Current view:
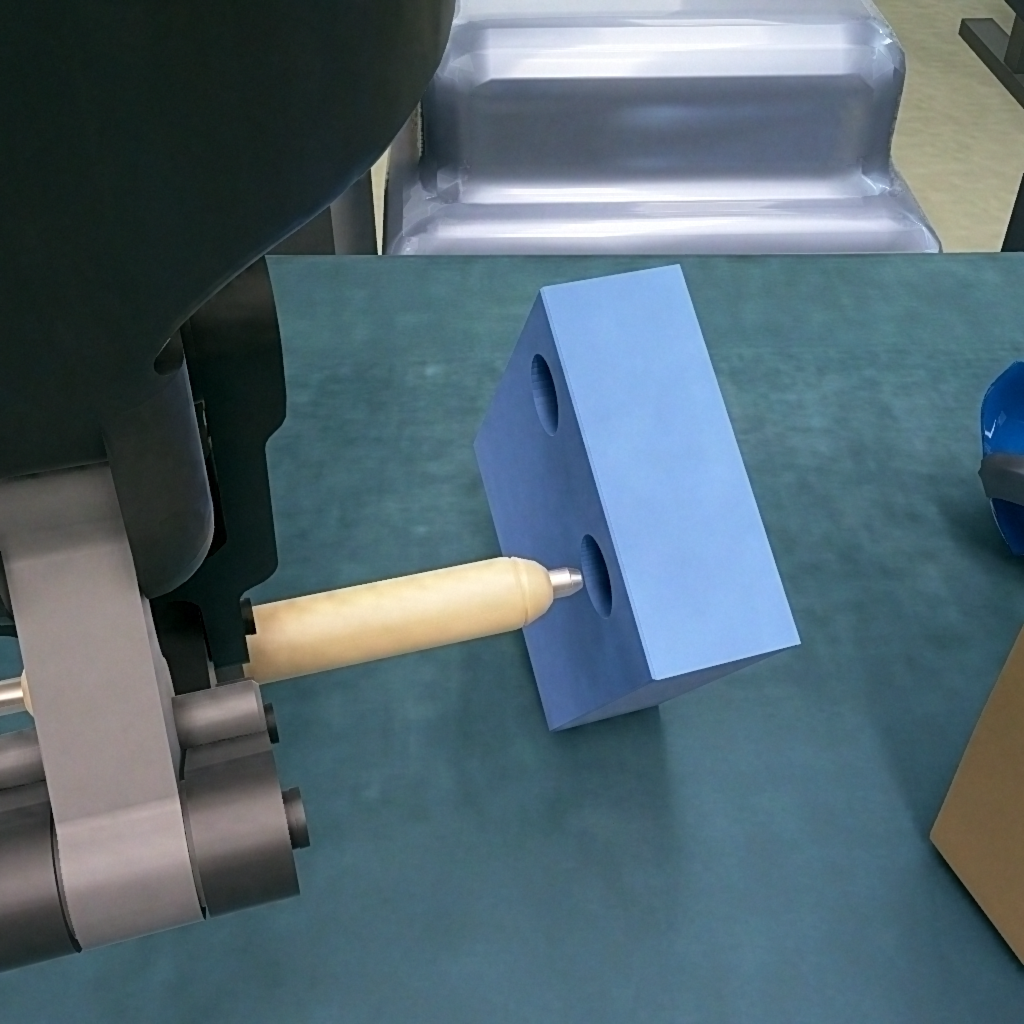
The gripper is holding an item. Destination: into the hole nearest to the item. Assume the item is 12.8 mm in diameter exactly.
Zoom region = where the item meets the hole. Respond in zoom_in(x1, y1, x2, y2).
zoom_in(240, 340, 660, 760)
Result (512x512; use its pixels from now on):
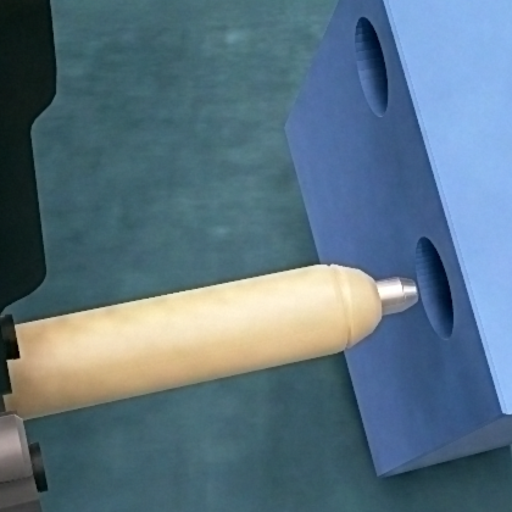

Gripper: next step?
It's lined up and straight, so guide it straight in.

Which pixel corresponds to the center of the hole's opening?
(434, 288)

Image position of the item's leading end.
(415, 290)

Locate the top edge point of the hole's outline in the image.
(422, 236)

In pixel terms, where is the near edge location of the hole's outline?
(449, 284)

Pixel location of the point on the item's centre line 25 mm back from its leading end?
(247, 325)

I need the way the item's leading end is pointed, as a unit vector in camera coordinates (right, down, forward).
[0.95, -0.18, 0.24]

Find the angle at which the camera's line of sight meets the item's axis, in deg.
74

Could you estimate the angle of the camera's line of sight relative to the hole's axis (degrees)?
73

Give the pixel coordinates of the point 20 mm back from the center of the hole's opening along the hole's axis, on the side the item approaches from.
(301, 318)

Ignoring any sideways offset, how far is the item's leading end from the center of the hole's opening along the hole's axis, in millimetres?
2.9 mm

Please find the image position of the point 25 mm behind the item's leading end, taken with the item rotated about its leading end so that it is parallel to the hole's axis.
(248, 329)

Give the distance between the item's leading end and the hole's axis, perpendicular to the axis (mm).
0.5
